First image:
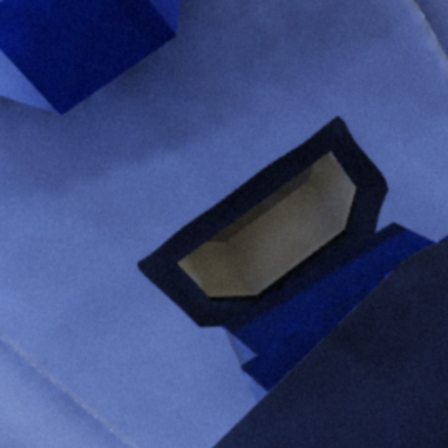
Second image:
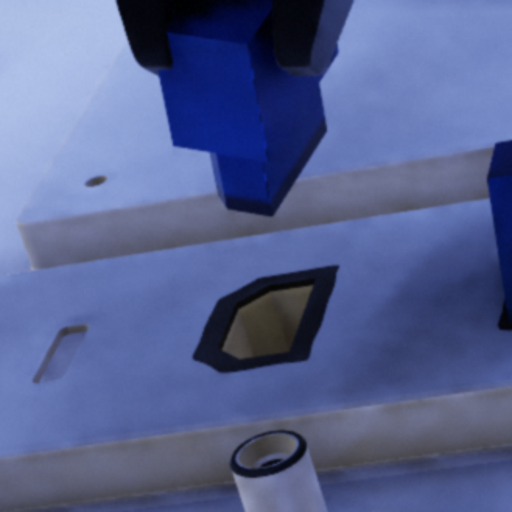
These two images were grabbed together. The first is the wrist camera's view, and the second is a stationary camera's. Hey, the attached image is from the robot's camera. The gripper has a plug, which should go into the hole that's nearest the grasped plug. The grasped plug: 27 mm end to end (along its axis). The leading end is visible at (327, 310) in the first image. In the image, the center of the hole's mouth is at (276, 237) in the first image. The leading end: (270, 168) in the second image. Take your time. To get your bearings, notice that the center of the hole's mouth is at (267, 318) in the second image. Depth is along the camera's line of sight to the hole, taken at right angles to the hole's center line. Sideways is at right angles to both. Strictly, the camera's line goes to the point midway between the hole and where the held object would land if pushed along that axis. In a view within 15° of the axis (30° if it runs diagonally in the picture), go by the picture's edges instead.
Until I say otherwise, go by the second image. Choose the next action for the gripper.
Swing the plug's rear end 5 degrees left and 16 degrees farther from the camera, pivoting on its leading end. Shift the plug 0.6 cm left and 0.3 cm farther from the camera. Then slide it straight in.
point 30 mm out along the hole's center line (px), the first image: (401, 428)
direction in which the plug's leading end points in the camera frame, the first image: [-0.58, -0.18, 0.79]
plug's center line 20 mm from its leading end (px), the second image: (245, 30)
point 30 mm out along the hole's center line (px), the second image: (199, 101)
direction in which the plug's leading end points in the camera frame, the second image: [0.09, 0.73, 0.68]
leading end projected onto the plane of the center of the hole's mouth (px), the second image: (314, 314)
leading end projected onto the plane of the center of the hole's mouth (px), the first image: (250, 192)
